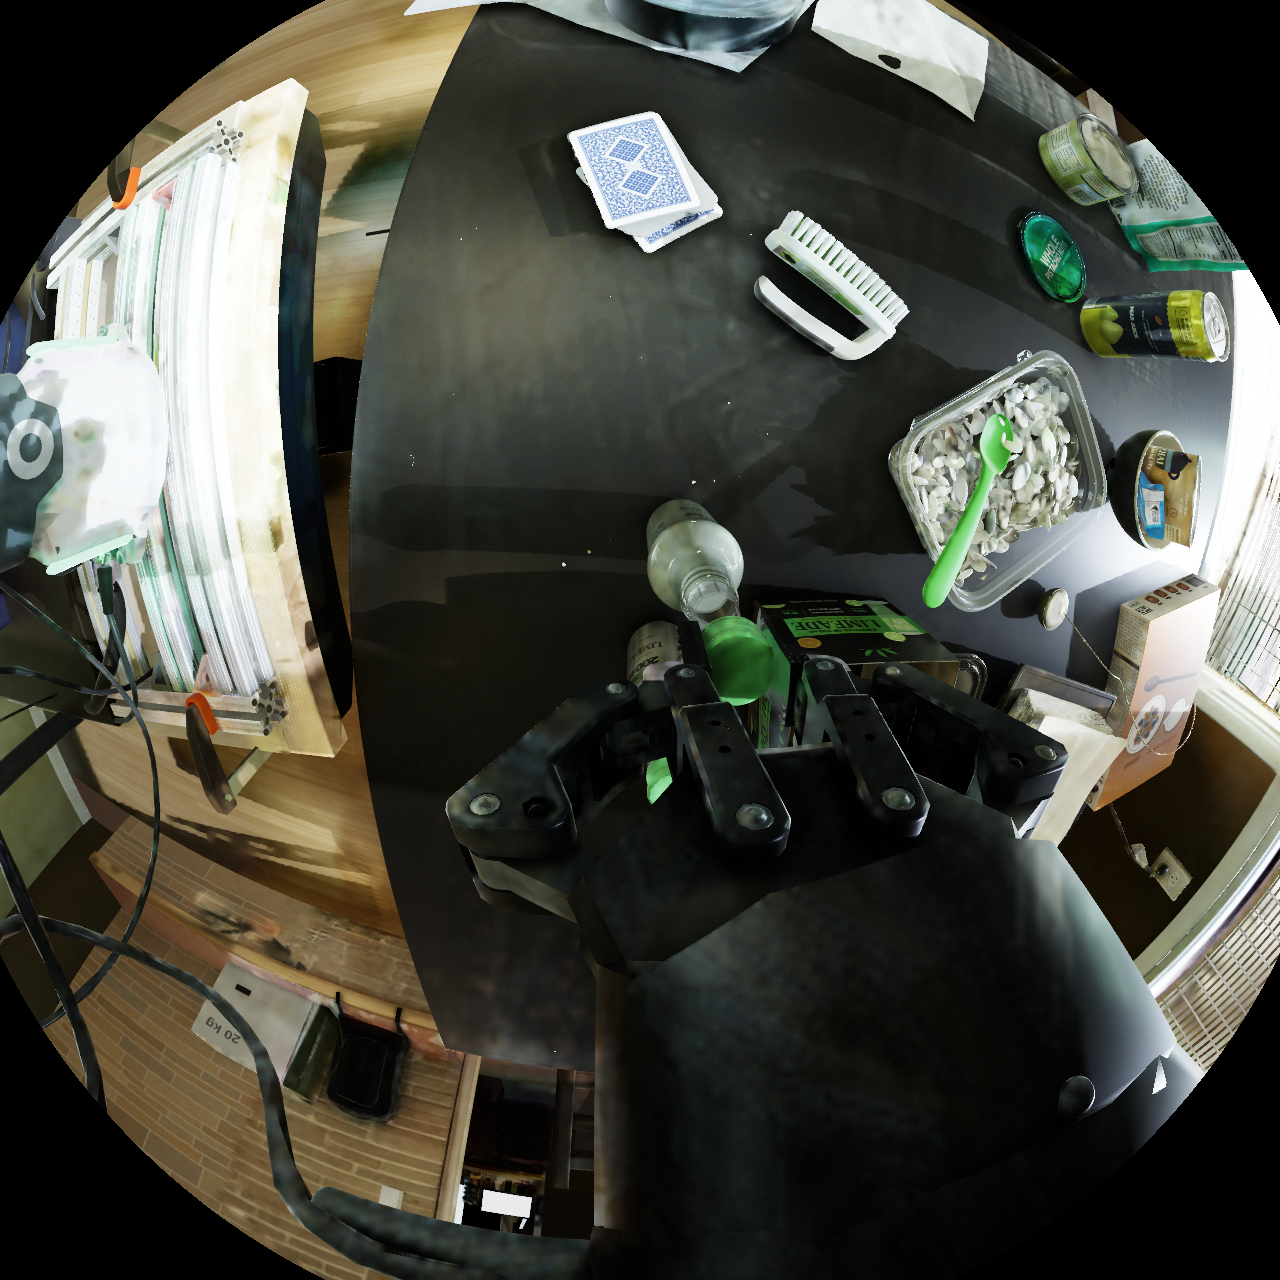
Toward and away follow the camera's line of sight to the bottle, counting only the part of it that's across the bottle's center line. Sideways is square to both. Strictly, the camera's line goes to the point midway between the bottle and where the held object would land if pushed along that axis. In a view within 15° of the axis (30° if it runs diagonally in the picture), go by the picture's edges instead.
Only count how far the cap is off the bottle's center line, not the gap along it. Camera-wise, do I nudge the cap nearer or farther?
nearer
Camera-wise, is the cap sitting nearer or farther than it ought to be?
farther
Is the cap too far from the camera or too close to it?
Too far from the camera, by 3 mm.
